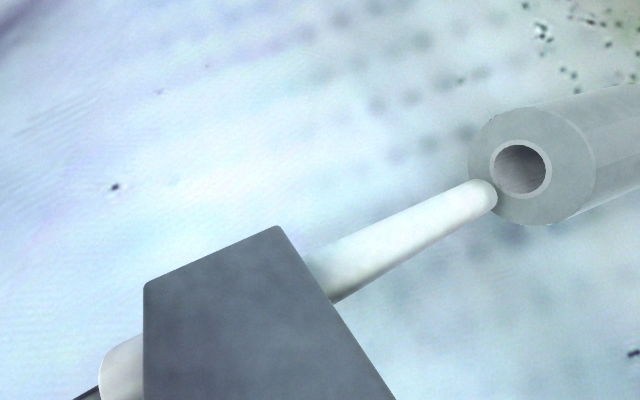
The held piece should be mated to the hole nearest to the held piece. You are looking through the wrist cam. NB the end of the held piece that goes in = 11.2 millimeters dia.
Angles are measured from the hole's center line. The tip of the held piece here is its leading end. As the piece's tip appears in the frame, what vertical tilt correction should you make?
Tip tilted down
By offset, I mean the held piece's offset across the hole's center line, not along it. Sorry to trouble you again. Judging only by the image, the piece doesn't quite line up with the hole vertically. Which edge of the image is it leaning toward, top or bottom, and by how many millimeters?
Bottom, 3.2 mm
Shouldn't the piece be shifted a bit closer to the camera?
Yes
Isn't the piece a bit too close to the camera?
No
